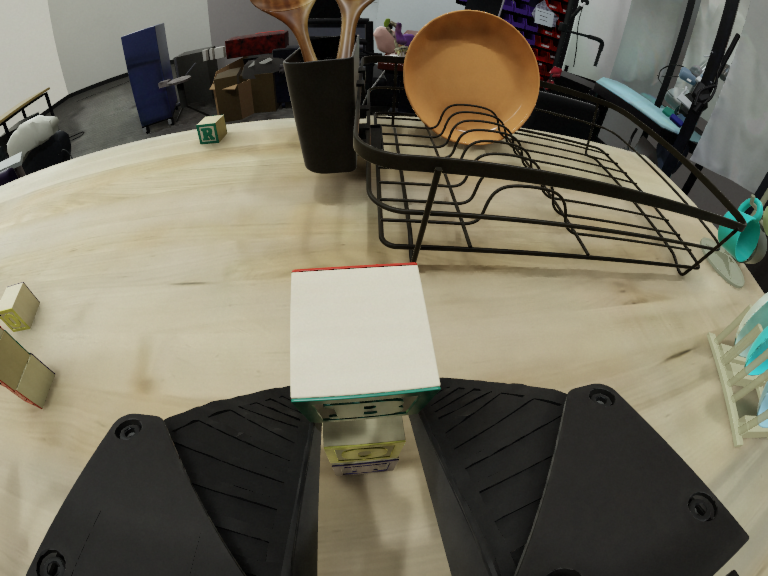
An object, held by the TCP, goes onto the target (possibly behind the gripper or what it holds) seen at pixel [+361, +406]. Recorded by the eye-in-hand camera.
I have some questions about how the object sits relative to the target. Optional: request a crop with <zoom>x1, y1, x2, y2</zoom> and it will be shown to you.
<zoom>250, 250, 480, 480</zoom>
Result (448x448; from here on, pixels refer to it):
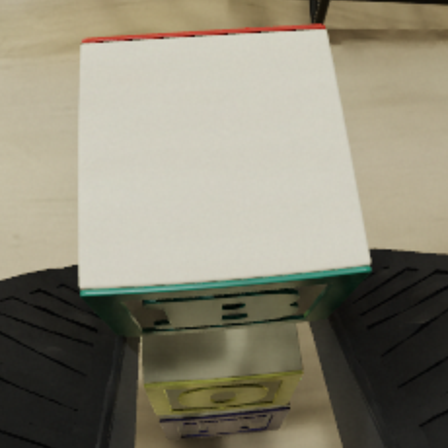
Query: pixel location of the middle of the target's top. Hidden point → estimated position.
[216, 305]
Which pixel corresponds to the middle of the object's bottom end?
[213, 229]
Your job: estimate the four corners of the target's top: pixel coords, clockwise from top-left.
[136, 239], [282, 229], [305, 374], [142, 387]
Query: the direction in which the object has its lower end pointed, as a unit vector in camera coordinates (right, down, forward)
[-0.07, 0.51, 0.86]
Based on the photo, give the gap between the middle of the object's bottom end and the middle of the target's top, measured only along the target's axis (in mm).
32.5
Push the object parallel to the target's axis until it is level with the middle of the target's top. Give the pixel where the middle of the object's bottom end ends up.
[212, 305]
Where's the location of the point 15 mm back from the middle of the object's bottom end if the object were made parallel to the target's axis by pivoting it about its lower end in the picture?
[214, 176]
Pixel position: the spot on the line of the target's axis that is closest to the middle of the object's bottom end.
[217, 229]
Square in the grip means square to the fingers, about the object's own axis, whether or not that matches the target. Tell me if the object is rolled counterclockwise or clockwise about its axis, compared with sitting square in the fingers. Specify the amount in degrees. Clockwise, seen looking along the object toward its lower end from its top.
1.2 degrees counterclockwise
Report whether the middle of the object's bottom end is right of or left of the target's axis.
Left
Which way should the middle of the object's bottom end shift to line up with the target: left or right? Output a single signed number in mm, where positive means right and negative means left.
0.7
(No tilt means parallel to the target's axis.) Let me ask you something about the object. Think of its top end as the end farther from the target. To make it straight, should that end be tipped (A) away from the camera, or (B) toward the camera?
A
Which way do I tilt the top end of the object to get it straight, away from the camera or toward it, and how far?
Away from the camera, 9.5 degrees
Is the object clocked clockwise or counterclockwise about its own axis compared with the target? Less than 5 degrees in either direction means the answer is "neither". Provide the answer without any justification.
neither
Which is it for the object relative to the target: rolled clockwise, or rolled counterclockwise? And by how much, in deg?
0.3 degrees counterclockwise
